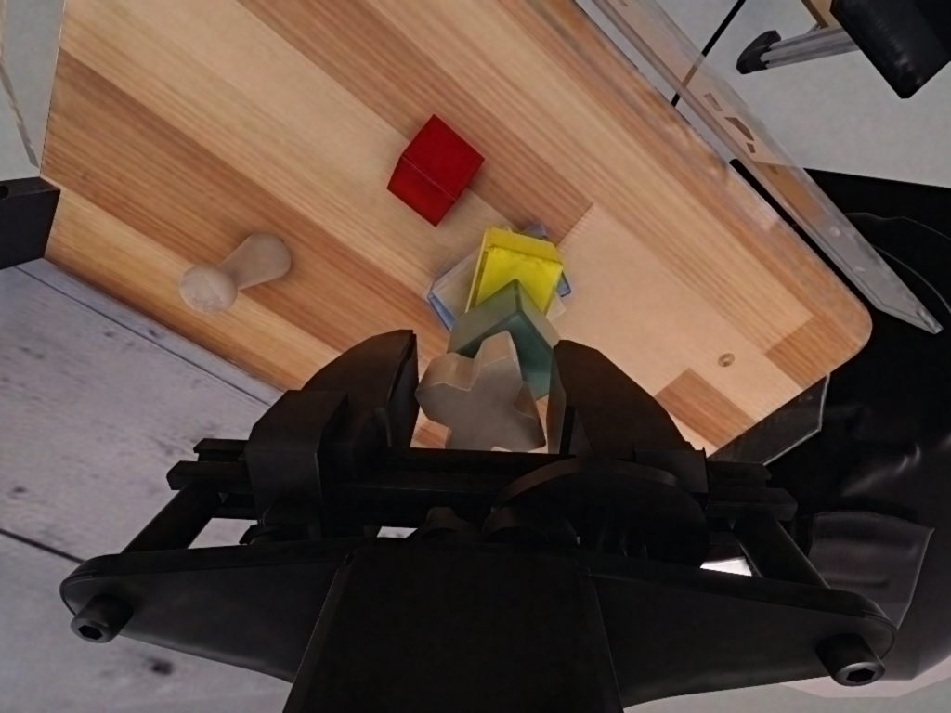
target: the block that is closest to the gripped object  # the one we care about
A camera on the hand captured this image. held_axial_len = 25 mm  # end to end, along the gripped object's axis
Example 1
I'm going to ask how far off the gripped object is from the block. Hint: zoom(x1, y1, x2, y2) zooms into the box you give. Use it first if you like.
zoom(310, 210, 620, 520)
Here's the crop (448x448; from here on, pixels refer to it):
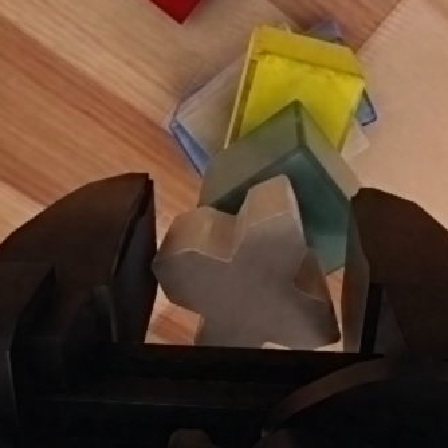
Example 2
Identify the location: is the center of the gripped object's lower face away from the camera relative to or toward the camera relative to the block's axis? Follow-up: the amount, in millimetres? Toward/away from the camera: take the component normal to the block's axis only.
0 mm
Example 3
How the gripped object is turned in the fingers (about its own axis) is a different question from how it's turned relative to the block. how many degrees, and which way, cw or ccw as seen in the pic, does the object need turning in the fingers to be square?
24° cw
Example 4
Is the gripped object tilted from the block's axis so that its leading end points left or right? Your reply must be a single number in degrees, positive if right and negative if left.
0
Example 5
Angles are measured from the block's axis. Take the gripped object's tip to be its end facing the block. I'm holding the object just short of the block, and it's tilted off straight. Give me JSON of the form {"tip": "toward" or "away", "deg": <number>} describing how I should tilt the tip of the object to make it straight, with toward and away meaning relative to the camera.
{"tip": "toward", "deg": 13}
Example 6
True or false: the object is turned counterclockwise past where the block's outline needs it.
False
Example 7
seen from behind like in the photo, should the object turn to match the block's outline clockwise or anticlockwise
anticlockwise
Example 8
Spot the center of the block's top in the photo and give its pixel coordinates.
[287, 234]
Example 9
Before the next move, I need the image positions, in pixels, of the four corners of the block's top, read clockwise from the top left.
[190, 221], [304, 144], [383, 247], [273, 309]
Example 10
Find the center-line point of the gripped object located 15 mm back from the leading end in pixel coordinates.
[249, 278]
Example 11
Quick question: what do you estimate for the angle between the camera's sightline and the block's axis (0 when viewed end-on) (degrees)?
32
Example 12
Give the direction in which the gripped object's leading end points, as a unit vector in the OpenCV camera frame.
[0.04, -0.29, 0.96]
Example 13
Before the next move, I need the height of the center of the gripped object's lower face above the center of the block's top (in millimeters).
6
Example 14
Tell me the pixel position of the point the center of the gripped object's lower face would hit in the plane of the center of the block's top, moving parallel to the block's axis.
[251, 233]
